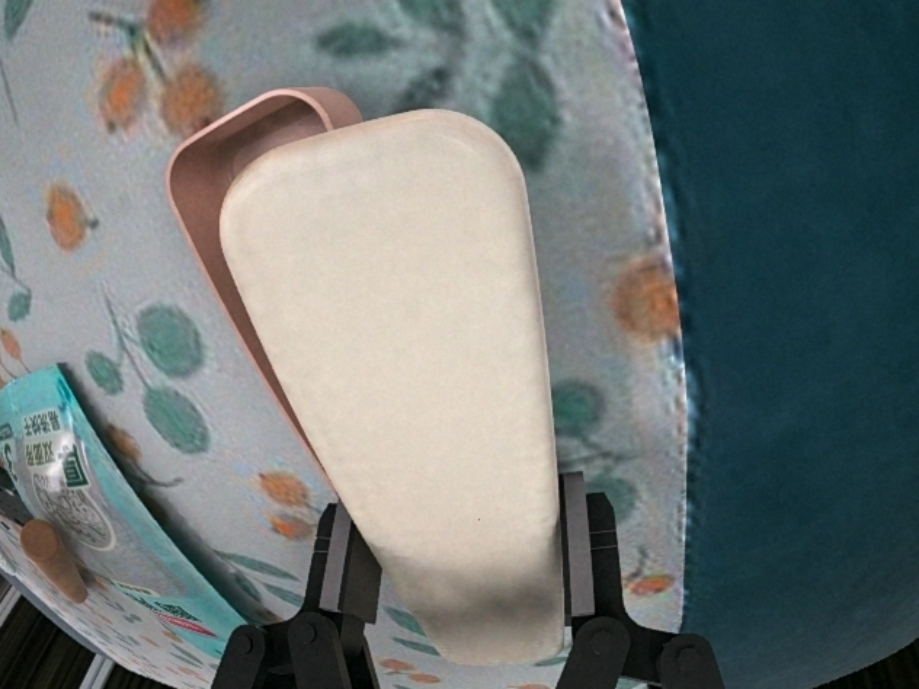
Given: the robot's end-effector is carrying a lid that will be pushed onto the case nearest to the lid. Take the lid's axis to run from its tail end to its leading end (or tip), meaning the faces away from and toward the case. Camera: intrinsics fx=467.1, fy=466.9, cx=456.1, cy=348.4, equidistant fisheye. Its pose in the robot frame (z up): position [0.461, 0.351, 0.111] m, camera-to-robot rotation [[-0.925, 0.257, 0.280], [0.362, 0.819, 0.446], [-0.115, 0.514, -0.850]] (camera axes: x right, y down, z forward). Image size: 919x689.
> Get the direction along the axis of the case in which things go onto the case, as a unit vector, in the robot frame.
[0.00, 0.00, -1.00]
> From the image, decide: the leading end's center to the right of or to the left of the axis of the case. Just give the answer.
Right
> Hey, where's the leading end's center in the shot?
(462, 527)
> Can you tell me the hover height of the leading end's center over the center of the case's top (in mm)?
8.9 mm
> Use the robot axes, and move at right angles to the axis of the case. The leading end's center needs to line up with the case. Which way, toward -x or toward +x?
+x
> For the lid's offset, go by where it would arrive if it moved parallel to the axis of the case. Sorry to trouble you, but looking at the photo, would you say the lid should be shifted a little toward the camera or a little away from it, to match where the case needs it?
toward
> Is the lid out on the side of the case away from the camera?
Yes
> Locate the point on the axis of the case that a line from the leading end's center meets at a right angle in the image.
(384, 493)
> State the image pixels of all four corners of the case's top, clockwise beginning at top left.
(150, 162), (311, 66), (544, 620), (437, 627)
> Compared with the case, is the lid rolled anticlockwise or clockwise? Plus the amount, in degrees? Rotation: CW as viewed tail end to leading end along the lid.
Clockwise, 8°
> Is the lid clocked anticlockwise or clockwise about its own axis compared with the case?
Clockwise
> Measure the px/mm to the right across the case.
3.7
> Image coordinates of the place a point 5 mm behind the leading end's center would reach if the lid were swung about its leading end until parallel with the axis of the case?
(460, 541)
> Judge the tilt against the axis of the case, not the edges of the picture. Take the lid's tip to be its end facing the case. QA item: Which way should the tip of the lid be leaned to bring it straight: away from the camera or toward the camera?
The tip should be leaned 2° away from the camera.
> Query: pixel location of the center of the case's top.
(391, 469)
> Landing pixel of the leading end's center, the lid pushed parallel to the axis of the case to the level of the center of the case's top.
(466, 502)
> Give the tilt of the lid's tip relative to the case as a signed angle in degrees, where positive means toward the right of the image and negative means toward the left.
-4°
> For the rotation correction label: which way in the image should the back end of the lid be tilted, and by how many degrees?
Left, 4°
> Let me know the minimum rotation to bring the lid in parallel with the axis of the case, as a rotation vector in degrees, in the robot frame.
[3, 2, 0]
